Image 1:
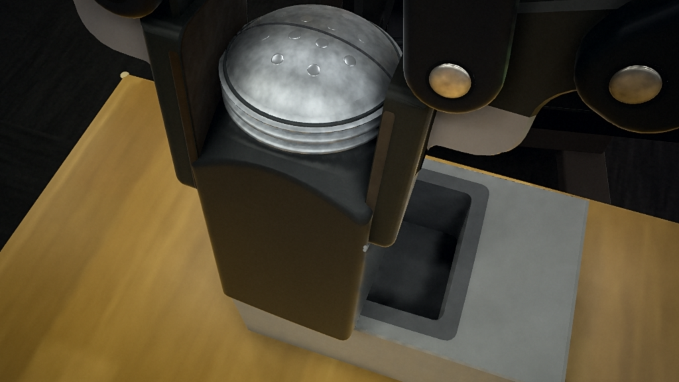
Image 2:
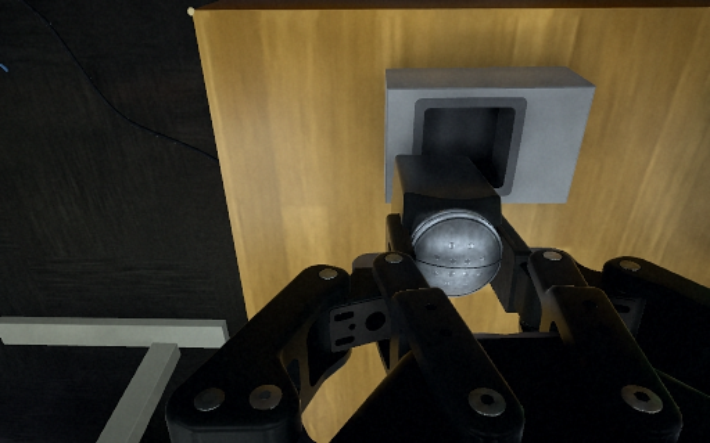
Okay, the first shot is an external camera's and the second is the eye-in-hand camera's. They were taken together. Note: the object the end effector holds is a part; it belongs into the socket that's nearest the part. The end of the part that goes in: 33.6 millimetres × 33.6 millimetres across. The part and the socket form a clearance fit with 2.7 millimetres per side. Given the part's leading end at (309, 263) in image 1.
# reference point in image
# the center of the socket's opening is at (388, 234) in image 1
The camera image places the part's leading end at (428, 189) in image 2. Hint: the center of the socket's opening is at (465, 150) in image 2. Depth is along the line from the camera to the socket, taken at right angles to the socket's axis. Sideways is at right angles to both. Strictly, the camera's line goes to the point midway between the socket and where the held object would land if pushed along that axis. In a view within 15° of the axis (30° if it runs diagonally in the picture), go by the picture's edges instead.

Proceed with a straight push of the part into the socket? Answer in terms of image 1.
No. Tilt the part's back end 4.1° left and 6.6° toward the camera, pivoting on its leading end. Roll it 2.9° counterclockwise, as seen from its back end. Shift the part 20.6 mm right and 10.8 mm away from the camera. Then guide it straight in.

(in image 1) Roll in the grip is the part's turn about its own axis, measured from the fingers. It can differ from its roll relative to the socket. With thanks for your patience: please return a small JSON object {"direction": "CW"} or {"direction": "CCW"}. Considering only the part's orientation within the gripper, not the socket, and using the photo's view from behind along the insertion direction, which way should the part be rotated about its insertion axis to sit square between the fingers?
{"direction": "CCW"}

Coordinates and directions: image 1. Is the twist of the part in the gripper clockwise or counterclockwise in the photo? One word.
clockwise
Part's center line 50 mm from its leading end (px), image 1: (312, 126)
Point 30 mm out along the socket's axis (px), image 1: (394, 175)
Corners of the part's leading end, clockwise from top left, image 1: (277, 194), (392, 234), (347, 345), (219, 295)
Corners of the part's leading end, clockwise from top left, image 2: (394, 153), (469, 155), (460, 224), (389, 221)
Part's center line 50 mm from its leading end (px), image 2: (447, 237)
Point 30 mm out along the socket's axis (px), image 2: (478, 179)
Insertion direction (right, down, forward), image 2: [0.04, -0.52, 0.85]
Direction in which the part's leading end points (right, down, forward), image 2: [0.01, -0.41, 0.91]
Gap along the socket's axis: 6.1 mm
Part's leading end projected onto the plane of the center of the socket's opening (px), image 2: (427, 183)
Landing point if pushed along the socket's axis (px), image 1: (311, 272)

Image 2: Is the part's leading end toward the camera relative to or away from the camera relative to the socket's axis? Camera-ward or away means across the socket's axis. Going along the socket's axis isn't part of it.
Away

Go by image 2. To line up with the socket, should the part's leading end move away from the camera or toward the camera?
Toward
